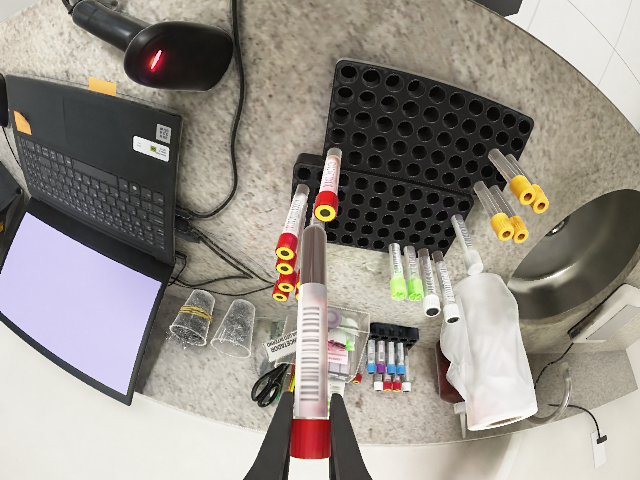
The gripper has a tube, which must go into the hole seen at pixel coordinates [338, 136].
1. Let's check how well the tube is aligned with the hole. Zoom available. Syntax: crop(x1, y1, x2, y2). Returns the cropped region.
crop(200, 90, 450, 340)
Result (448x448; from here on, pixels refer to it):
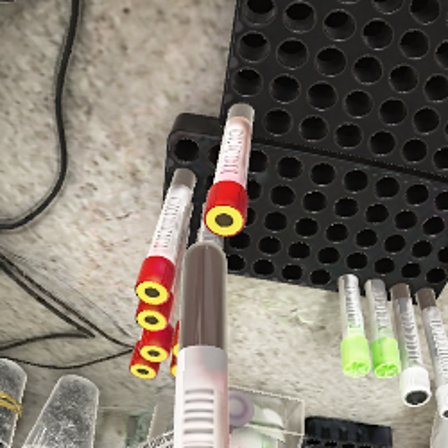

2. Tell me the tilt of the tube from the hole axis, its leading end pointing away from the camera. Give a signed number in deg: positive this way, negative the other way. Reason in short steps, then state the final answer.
Leading end at (205, 245)
50 mm back along its center line: (201, 412)
If it were straight, that would be at (177, 393)
The difference has a component of 18.5 px away from the camera
At about 2.21 px/mm, that's 18.5 / 2.21 = 8.4 mm
Its tail end leans asin(8.4 / 50) = 10° that way, so its leading end points toward the camera
Answer: -10

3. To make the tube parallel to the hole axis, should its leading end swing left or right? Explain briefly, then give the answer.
Leading end at (205, 245)
50 mm back along its center line: (201, 412)
If it were straight, that would be at (177, 393)
The difference has a component of 27.1 px right
At about 4.41 px/mm, that's 27.1 / 4.41 = 6.1 mm
Its tail end leans asin(6.1 / 50) = 7° that way, so its leading end points left
Answer: Right

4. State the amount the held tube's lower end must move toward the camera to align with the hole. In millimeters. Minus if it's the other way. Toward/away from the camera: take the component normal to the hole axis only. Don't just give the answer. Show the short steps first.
Leading end at (205, 245), hole at (247, 82)
Gap along the axis ≈ 114.3 mm
Pushed straight in, it lands at (235, 90)
Its miss has a component of 9.8 px away from the camera
Scale that way ≈ 1.91 px/mm
Offset = 9.8 / 1.91 = 5.1 mm
Answer: +5.1

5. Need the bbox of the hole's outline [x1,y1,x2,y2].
[233, 69, 261, 95]

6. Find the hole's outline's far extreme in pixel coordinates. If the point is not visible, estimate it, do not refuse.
(245, 95)

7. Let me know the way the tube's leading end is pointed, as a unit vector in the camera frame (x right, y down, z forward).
[0.01, -0.81, 0.59]

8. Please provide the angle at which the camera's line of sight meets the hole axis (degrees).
22°

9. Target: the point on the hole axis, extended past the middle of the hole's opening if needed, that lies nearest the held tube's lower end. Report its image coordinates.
(224, 235)
